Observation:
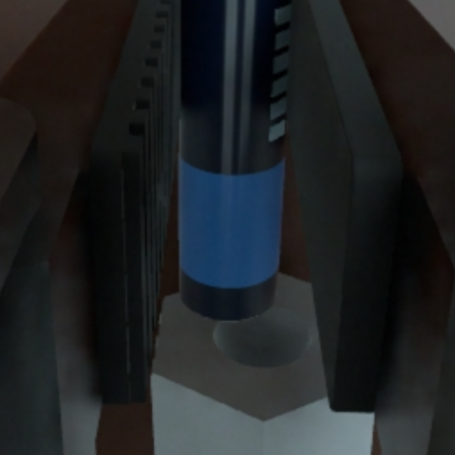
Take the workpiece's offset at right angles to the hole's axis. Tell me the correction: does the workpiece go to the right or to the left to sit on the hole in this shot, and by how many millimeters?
To the right, 5 millimeters

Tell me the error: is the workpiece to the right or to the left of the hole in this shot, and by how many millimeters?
To the left, 5 millimeters

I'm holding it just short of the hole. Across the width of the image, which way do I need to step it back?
To the right.

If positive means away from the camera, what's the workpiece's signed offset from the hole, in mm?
-6 mm

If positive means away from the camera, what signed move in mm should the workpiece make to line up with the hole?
+6 mm

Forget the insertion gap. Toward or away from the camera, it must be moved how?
Away from the camera
